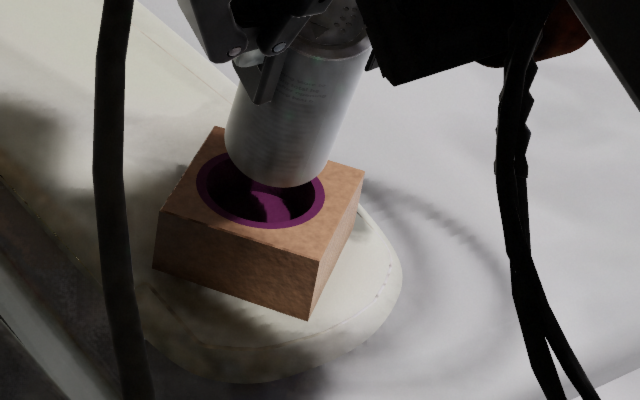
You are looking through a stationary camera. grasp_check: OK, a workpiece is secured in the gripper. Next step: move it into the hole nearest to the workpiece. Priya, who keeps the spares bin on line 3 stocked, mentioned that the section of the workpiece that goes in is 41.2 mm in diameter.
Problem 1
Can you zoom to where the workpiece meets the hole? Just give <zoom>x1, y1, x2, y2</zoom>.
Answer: <zoom>70, 0, 410, 340</zoom>
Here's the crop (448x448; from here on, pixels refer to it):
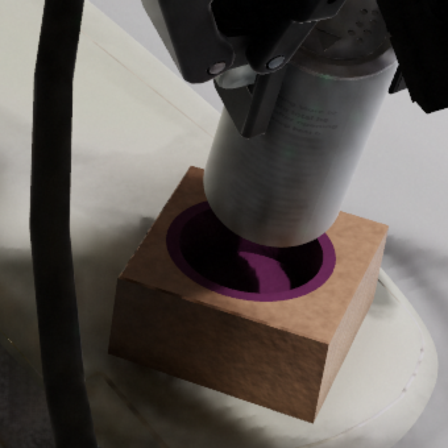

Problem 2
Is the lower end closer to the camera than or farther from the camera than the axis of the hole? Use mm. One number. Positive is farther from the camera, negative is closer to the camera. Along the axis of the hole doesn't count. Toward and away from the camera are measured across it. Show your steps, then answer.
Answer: Lower end at (273, 186), hole at (251, 248)
Gap along the axis ≈ 27.1 mm
Pushed straight in, it lands at (260, 260)
Its miss has a component of 10.6 px closer to the camera
Scale that way ≈ 2.0 px/mm
Offset = 10.6 / 2.0 = 5.3 mm
Final answer: -5.3

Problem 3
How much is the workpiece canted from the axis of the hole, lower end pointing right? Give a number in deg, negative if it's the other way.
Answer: -5

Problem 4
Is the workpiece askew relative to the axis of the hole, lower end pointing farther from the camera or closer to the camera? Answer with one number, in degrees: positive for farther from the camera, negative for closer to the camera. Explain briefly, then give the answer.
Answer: If it were straight, the workpiece would be seen about 55° from end-on
It's seen about 34° from end-on
Its upper end leans 55 - 34 = 21° closer to the camera, so its lower end points farther from the camera
Final answer: 21
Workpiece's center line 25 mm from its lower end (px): (289, 139)
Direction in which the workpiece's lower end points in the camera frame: [-0.20, 0.50, 0.84]
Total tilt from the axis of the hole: 22°
